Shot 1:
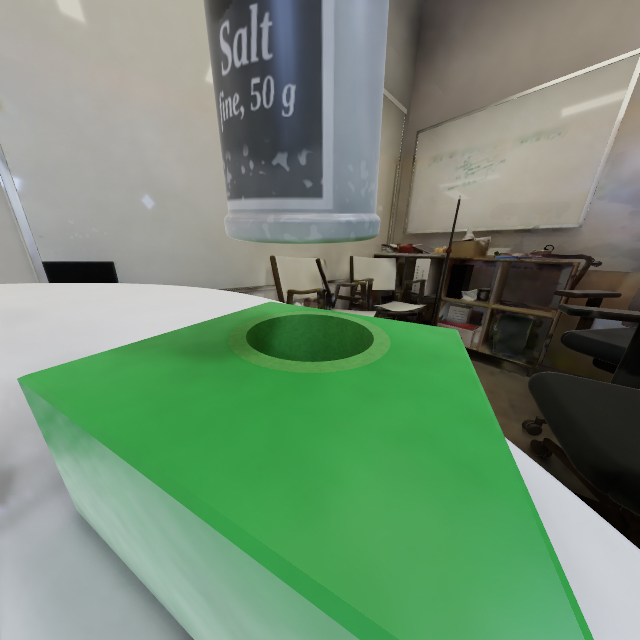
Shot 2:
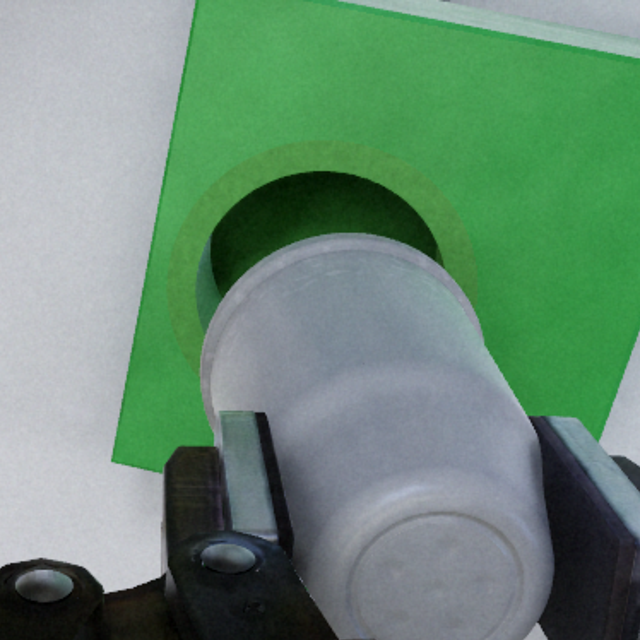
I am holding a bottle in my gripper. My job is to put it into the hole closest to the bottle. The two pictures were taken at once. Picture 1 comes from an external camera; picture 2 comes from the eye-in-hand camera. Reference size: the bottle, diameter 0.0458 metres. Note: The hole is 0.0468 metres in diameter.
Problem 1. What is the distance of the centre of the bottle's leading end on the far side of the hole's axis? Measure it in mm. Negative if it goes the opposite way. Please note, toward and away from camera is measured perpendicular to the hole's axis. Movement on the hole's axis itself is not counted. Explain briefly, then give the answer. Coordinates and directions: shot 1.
Shot 1: leading end at [304, 235], hole at [310, 331]
Shot 2: leading end at [338, 366], hole at [318, 294]
Let g be the gap along the axis, d the offset away from shot 1's camera, and s the offset to the right in shot 1
s ≈ -2.7 mm
In shot 1 it looks 30.4 mm out along the axis: 0.93 g + 0.36 d + 0.01 s = 30.4
In shot 2 it looks 3.9 mm across the axis (right is positive): -0.95 d - 0.31 s = 3.9
Solving: g = 34.0 mm, d = -3.2 mm
=> -3.2
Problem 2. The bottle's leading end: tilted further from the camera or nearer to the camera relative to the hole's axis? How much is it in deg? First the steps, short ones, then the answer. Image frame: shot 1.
Leading end at [304, 235]
30 mm back along its center line: [301, 109]
If it were straight, that would be at [305, 118]
The difference has a component of 10.1 px nearer to the camera
At about 2.3 px/mm, that's 10.1 / 2.3 = 4.4 mm
Its back end leans asin(4.4 / 30) = 8° that way, so its leading end points further from the camera
=> Further, 8°
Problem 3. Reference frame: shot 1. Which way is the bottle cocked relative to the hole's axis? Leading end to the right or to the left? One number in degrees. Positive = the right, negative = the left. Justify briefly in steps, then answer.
Leading end at [304, 235]
30 mm back along its center line: [301, 109]
If it were straight, that would be at [305, 118]
The difference has a component of 4.2 px to the left
At about 3.8 px/mm, that's 4.2 / 3.8 = 1.1 mm
Its back end leans asin(1.1 / 30) = 2° that way, so its leading end points to the right
=> 2
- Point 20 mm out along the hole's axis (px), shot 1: [311, 278]
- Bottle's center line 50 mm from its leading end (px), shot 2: [397, 503]
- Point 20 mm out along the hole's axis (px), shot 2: [316, 328]
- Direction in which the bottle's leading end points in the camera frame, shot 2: [0.01, -0.38, 0.92]
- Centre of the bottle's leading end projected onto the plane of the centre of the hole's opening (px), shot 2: [339, 303]
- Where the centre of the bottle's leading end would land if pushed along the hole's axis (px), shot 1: [303, 334]
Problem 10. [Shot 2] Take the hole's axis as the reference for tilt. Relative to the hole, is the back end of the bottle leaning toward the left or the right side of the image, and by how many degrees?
Toward the right side, 9 degrees
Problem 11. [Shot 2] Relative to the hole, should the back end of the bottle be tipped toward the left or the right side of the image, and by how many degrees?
Toward the left side, 9 degrees
